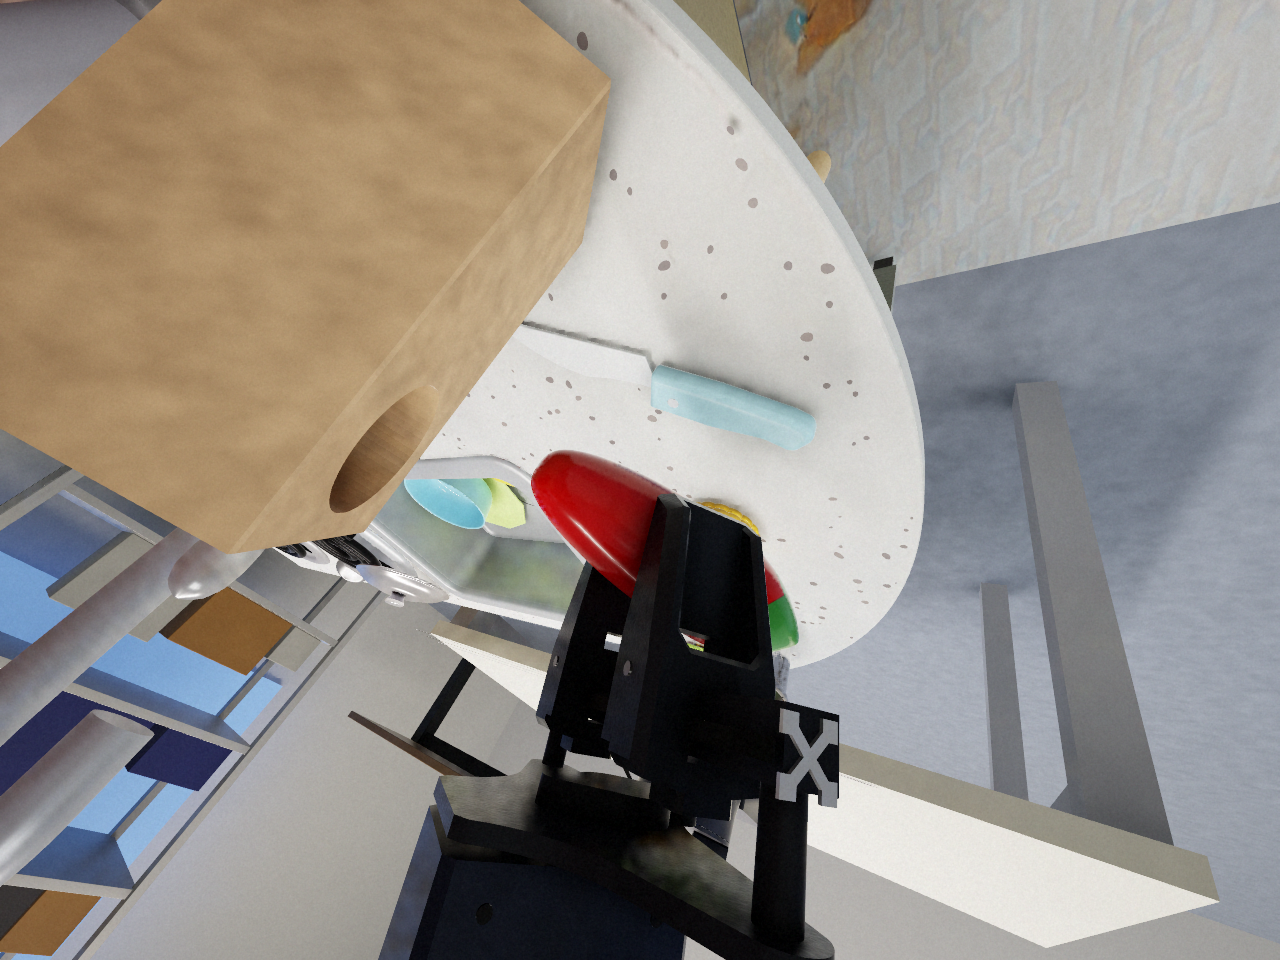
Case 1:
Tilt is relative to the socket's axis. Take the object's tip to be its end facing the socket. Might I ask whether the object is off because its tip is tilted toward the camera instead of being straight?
Yes
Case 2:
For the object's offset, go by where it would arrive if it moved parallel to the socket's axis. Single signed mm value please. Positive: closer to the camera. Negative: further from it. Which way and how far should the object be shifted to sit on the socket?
10
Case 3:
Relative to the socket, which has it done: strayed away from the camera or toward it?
away
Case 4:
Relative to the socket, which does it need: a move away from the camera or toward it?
toward
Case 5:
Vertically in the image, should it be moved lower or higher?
Lower
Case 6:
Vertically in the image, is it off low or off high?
High
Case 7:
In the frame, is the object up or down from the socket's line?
It's up from the line in the frame.
